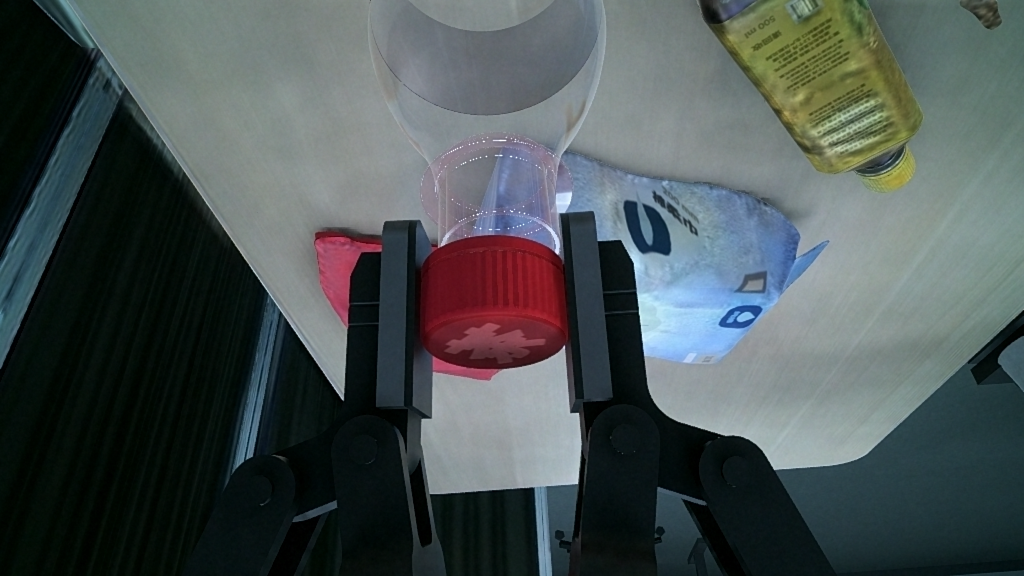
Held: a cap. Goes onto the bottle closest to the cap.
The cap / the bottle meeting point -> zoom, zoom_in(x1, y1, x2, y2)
zoom_in(390, 150, 630, 390)
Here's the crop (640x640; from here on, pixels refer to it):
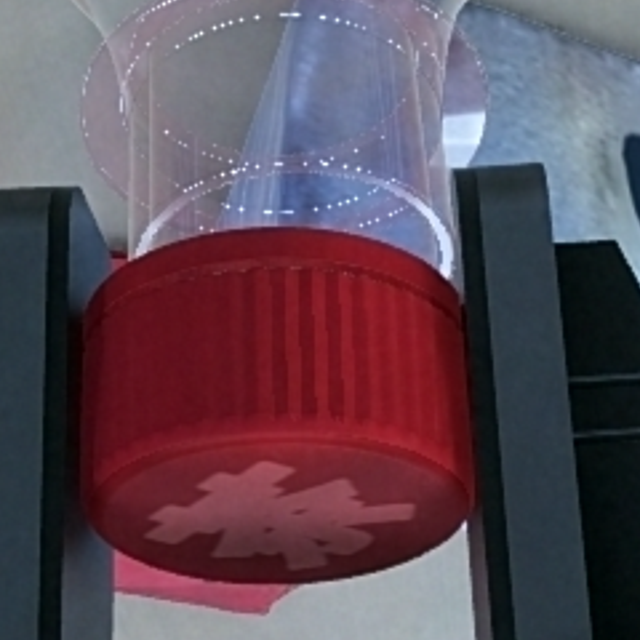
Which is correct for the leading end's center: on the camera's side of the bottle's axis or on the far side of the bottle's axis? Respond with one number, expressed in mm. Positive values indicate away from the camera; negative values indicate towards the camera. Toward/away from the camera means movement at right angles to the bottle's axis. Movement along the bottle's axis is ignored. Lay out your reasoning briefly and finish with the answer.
Leading end at (275, 327), bottle at (293, 268)
Gap along the axis ≈ 2.3 mm
Pushed straight on, it lands at (274, 303)
Its miss has a component of 33.4 px away from the camera
Scale that way ≈ 7.78 px/mm
Offset = 33.4 / 7.78 = 4.3 mm
Answer: 4.3
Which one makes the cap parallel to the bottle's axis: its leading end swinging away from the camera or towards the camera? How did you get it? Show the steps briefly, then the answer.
Leading end at (275, 327)
10 mm back along its center line: (277, 444)
If it were straight, that would be at (279, 437)
The difference has a component of 7.3 px away from the camera
At about 7.08 px/mm, that's 7.3 / 7.08 = 1.0 mm
Its rear end leans asin(1.0 / 10) = 6° that way, so its leading end points towards the camera
Answer: Away
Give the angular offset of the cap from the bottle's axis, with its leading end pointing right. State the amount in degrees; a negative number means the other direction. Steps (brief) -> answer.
Leading end at (275, 327)
10 mm back along its center line: (277, 444)
If it were straight, that would be at (279, 437)
The difference has a component of 3.0 px left
At about 13.51 px/mm, that's 3.0 / 13.51 = 0.2 mm
Its rear end leans asin(0.2 / 10) = 1° that way, so its leading end points right
Answer: 1
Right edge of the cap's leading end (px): (465, 322)
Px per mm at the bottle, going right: 13.2
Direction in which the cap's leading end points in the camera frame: [-0.03, -0.88, 0.47]
